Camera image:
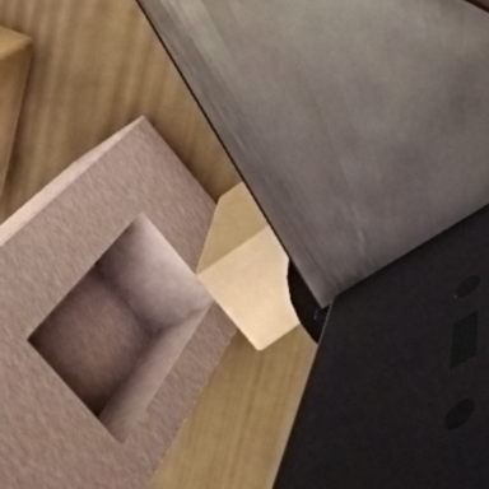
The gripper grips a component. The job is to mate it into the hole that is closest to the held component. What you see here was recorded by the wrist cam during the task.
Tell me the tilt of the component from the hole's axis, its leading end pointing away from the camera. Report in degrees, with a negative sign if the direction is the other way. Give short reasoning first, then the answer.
Leading end at (236, 268)
10 mm back along its center line: (291, 231)
If it were straight, that would be at (287, 238)
The difference has a component of 9.6 px away from the camera
At about 3.58 px/mm, that's 9.6 / 3.58 = 2.7 mm
Its tail end leans asin(2.7 / 10) = 16° that way, so its leading end points toward the camera
So: -16

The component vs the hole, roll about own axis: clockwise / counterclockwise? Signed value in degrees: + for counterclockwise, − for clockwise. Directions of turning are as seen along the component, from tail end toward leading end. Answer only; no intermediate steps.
+3

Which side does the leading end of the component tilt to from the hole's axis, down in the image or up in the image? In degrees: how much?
4° down

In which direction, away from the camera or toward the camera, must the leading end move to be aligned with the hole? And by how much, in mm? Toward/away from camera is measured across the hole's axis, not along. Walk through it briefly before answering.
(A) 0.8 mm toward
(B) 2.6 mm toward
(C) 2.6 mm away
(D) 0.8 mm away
Leading end at (236, 268), hole at (133, 316)
Gap along the axis ≈ 18.3 mm
Pushed straight in, it lands at (149, 321)
Its miss has a component of 11.9 px away from the camera
Scale that way ≈ 4.64 px/mm
Offset = 11.9 / 4.64 = 2.6 mm
So: B
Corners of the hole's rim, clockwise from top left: (141, 210), (215, 298), (122, 446), (25, 339)
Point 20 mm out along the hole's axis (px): (230, 257)
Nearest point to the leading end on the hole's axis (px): (221, 262)
